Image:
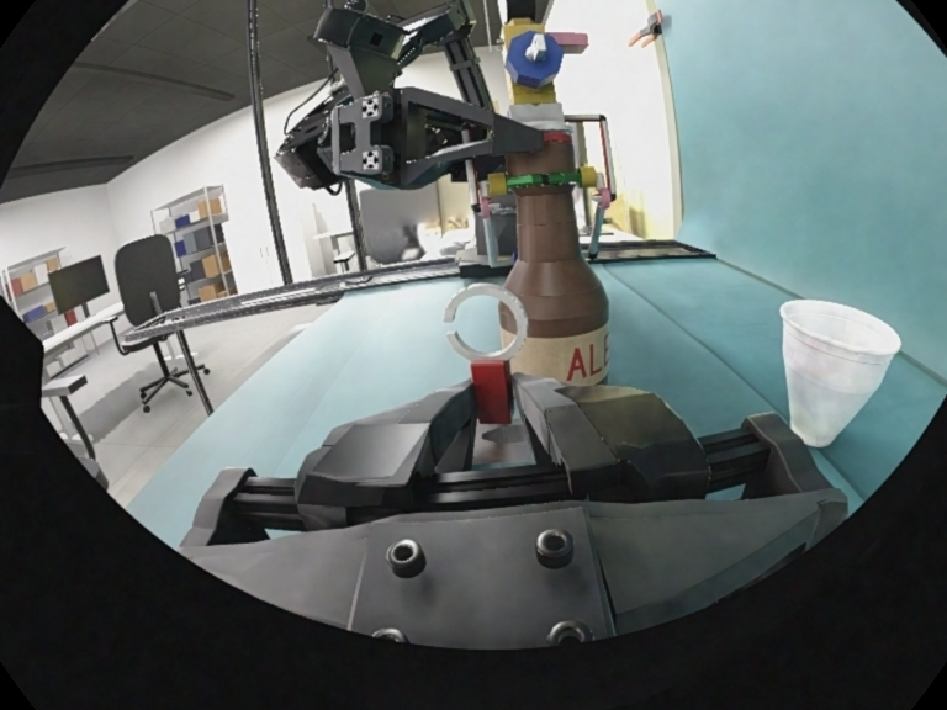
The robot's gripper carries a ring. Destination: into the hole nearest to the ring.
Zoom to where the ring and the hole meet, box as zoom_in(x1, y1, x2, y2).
zoom_in(380, 270, 630, 520)
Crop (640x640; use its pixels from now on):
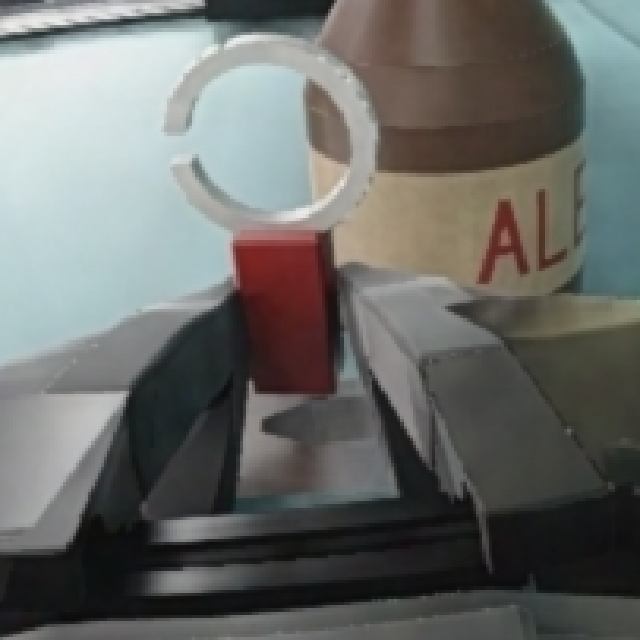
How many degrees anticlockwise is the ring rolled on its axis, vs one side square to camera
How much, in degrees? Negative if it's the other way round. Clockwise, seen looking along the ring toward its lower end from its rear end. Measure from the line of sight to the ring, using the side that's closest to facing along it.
-14
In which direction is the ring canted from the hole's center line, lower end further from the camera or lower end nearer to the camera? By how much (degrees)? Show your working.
If it were straight, the ring would be seen about 57° from end-on
It's seen about 55° from end-on
Its rear end leans 57 - 55 = 2° nearer to the camera, so its lower end points further from the camera
Answer: further, 2 deg
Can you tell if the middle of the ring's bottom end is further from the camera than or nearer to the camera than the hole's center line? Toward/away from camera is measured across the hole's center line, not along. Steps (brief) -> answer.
Lower end at [300, 379], hole at [351, 418]
Gap along the axis ≈ 2.8 mm
Pushed straight in, it lands at [301, 393]
Its miss has a component of 29.3 px further from the camera
Scale that way ≈ 3.51 px/mm
Offset = 29.3 / 3.51 = 8.3 mm
Answer: further
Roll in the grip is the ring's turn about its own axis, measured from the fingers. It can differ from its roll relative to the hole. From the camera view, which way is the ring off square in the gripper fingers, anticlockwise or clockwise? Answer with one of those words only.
clockwise
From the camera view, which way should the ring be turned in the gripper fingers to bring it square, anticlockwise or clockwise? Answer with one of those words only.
anticlockwise
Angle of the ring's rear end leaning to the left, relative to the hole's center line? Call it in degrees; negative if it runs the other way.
0
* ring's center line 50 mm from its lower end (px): [262, 89]
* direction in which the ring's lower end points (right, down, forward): [0.13, 0.90, 0.42]
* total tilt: 2 deg
